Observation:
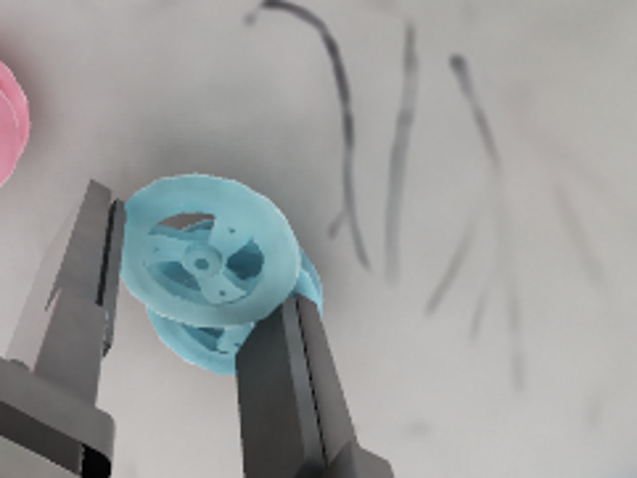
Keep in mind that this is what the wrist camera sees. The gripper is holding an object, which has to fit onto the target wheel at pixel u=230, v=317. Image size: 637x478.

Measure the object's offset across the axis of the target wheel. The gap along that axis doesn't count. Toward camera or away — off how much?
16.8 mm toward the camera.
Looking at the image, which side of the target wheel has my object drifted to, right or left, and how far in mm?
Left, 6.3 mm
